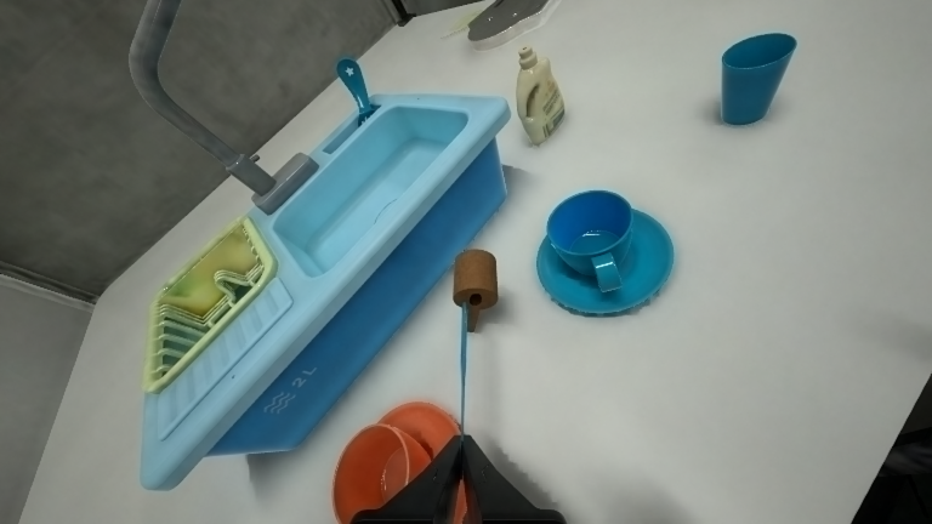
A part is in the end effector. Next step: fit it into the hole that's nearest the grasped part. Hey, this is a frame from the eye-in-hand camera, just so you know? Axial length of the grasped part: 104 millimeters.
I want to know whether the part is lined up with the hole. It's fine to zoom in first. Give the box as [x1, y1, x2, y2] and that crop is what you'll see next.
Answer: [390, 250, 520, 380]
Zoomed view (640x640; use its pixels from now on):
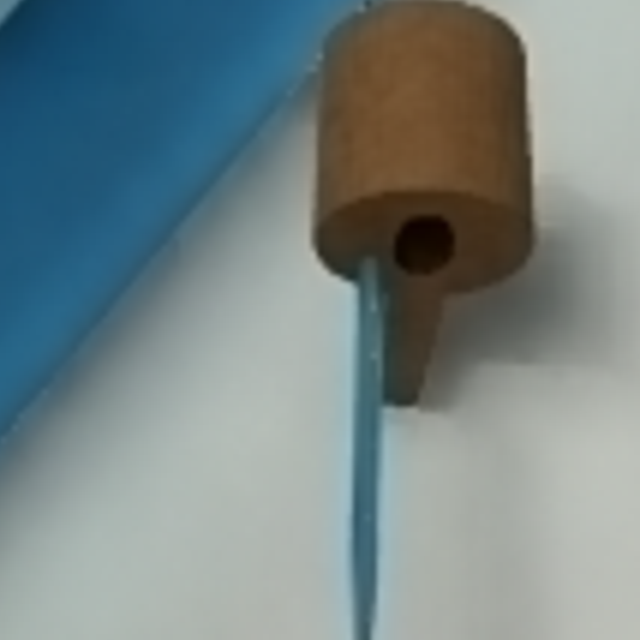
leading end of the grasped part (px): (370, 261)
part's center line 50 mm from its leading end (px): (363, 612)
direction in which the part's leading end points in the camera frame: [0.02, -0.81, 0.59]
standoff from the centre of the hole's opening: 2 mm
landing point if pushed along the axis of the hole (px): (370, 251)
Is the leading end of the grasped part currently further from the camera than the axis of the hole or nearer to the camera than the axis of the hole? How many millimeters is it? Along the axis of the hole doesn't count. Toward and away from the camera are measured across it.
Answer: further, 2 mm
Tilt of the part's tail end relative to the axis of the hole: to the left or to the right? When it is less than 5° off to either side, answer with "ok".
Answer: ok
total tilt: 0°
